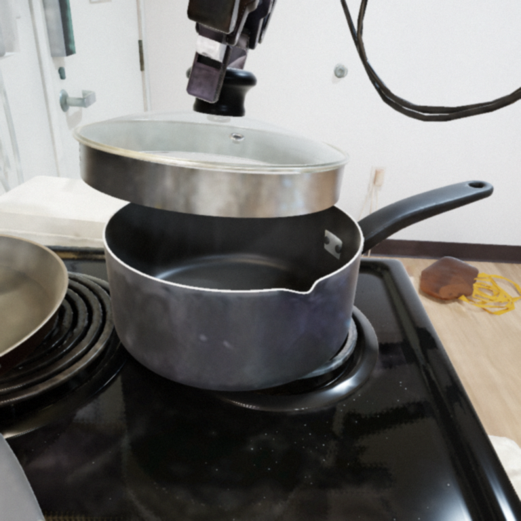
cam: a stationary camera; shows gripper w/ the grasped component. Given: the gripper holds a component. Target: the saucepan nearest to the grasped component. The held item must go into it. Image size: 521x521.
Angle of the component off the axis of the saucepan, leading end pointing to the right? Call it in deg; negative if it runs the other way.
-4.4
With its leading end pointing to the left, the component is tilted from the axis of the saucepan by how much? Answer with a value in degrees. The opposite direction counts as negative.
4.4
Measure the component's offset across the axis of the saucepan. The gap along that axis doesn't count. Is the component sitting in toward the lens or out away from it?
out
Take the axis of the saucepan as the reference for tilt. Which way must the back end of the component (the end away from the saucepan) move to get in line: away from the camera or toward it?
Toward it
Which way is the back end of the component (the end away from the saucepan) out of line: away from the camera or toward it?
Away from the camera
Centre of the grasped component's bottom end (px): [213, 179]
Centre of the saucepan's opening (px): [234, 225]
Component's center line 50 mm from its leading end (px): [219, 113]
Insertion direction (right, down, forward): [-0.04, 0.87, 0.48]
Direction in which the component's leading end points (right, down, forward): [-0.11, 0.92, 0.38]
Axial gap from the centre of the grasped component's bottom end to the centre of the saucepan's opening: 37 mm
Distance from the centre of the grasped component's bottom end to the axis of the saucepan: 17 mm
